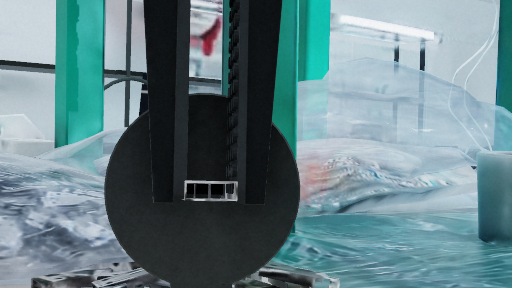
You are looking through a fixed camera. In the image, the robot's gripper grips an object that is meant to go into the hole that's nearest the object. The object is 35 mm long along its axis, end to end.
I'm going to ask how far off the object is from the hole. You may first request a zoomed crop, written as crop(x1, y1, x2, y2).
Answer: crop(170, 150, 280, 260)
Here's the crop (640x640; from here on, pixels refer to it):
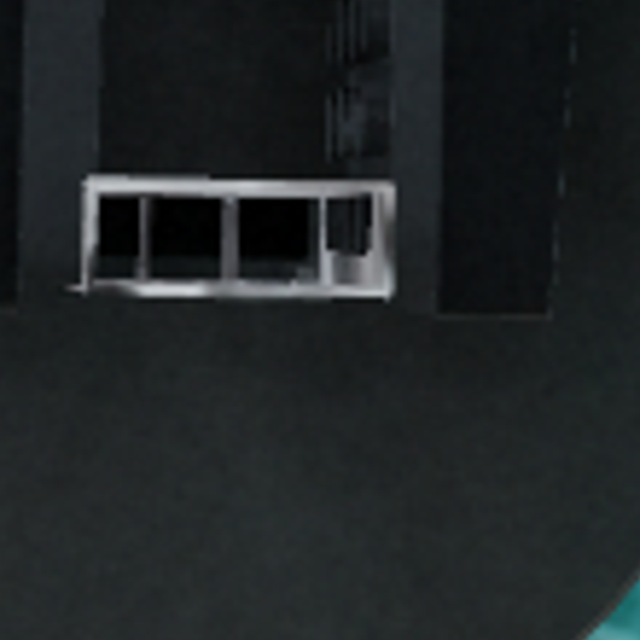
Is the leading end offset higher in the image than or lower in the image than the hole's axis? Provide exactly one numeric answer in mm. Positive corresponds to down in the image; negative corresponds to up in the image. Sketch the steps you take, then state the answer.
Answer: Leading end at (185, 242), hole at (195, 238)
Gap along the axis ≈ 2.3 mm
Pushed straight in, it lands at (184, 238)
Its miss has a component of 0.4 px down in the image
Scale that way ≈ 20.64 px/mm
Offset = 0.4 / 20.64 = 0.0 mm
Answer: 0.0
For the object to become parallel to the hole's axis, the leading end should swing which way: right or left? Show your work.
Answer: Leading end at (185, 242)
30 mm back along its center line: (231, 241)
If it were straight, that would be at (199, 307)
The difference has a component of 31.3 px right
At about 24.7 px/mm, that's 31.3 / 24.7 = 1.3 mm
Its tail end leans asin(1.3 / 30) = 2° that way, so its leading end points left
Answer: right
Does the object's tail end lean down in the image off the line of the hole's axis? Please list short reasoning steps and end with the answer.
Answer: Leading end at (185, 242)
30 mm back along its center line: (231, 241)
If it were straight, that would be at (199, 307)
The difference has a component of 64.9 px up in the image
At about 24.61 px/mm, that's 64.9 / 24.61 = 2.6 mm
Its tail end leans asin(2.6 / 30) = 5° that way, so its leading end points down in the image
Answer: no
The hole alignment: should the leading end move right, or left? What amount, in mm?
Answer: right, 0.5 mm
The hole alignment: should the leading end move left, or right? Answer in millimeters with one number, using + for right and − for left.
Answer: 0.5
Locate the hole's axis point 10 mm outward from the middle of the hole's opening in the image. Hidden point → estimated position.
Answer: (200, 256)
